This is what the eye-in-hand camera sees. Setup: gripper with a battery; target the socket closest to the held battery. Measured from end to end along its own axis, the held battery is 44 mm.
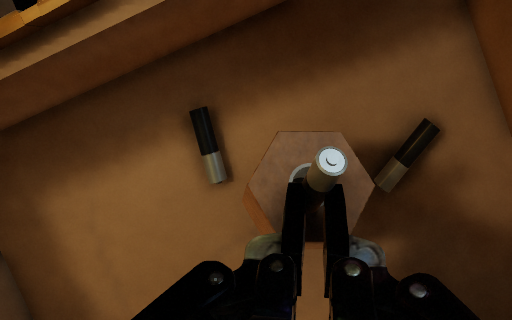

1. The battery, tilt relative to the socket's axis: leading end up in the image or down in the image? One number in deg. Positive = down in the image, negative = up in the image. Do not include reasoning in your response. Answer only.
9
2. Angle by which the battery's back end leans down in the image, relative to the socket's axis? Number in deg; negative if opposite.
-9
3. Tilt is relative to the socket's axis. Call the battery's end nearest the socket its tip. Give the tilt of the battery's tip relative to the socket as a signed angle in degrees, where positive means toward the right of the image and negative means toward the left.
-2°
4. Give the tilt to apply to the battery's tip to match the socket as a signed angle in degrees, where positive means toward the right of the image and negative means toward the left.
+2°
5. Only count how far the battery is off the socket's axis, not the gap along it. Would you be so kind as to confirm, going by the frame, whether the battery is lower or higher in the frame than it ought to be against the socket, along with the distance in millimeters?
Lower, 7.0 mm
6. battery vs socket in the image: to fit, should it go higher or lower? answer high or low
high
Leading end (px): (306, 201)
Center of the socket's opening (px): (311, 185)
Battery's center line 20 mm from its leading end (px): (317, 184)
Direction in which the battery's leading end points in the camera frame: [-0.10, 0.39, 0.92]
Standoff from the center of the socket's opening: 0.7 mm
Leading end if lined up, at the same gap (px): (312, 184)
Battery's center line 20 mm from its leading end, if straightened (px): (316, 192)
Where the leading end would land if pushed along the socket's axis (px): (306, 201)
